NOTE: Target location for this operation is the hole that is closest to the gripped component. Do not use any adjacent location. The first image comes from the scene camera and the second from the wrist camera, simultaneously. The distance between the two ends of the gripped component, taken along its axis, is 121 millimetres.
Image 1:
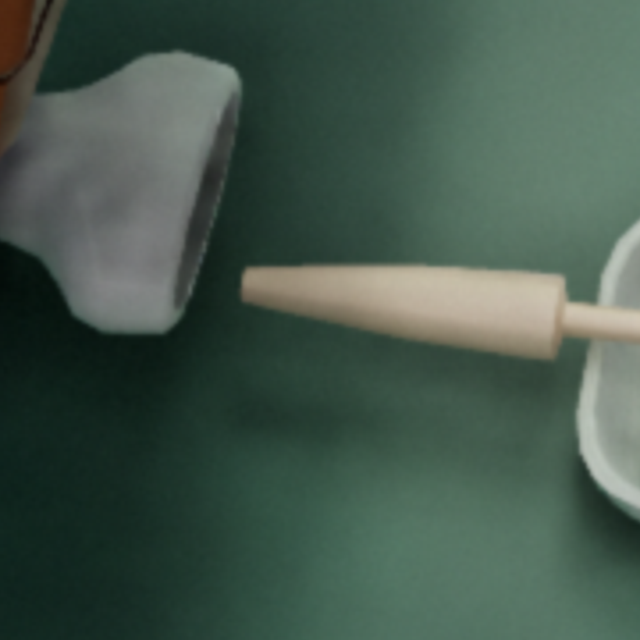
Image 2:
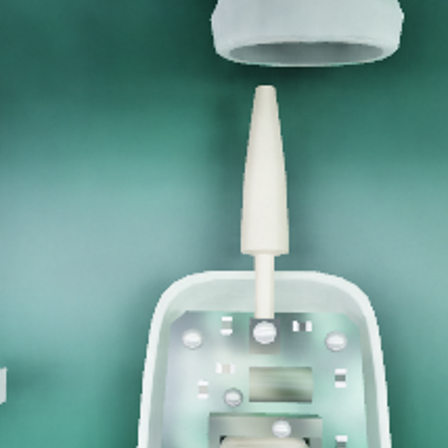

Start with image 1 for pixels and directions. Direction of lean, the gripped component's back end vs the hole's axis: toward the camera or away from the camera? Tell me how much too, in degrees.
toward, 3°
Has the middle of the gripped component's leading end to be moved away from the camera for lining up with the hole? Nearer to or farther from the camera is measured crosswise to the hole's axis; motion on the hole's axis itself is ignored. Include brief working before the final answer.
Image 1: leading end at (244, 284), hole at (205, 198)
Image 2: leading end at (265, 88), hole at (305, 52)
Let g be the gap along the axis, d the offset away from image 1's camera, and s the offset downward in image 1
s ≈ 6.1 mm
In image 1 it looks 4.1 mm out along the axis: 0.99 g + 0.14 d = 4.1
In image 2 it looks -5.9 mm across the axis (right is positive): 0.59 d - 0.8 s = -5.9
Solving: g = 4.4 mm, d = -1.7 mm
=> yes
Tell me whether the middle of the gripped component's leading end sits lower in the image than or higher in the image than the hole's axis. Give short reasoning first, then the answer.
Leading end at (244, 284), hole at (205, 198)
Gap along the axis ≈ 4.4 mm
Pushed straight in, it lands at (188, 275)
Its miss has a component of 79.2 px down in the image
Scale that way ≈ 12.89 px/mm
Offset = 79.2 / 12.89 = 6.1 mm
=> lower
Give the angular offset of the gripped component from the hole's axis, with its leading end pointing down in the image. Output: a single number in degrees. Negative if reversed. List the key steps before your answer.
Leading end at (244, 284)
30 mm back along its center line: (629, 325)
If it were straight, that would be at (627, 346)
The difference has a component of 21.3 px up in the image
At about 12.95 px/mm, that's 21.3 / 12.95 = 1.6 mm
Its back end leans asin(1.6 / 30) = 3° that way, so its leading end points down in the image
=> +3
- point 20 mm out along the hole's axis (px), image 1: (458, 239)
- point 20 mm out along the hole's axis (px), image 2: (305, 190)
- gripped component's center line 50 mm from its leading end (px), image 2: (263, 435)
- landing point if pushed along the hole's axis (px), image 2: (265, 59)
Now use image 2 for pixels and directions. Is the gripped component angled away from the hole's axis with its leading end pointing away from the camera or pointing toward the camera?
away
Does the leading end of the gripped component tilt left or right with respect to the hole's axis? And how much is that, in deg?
0°
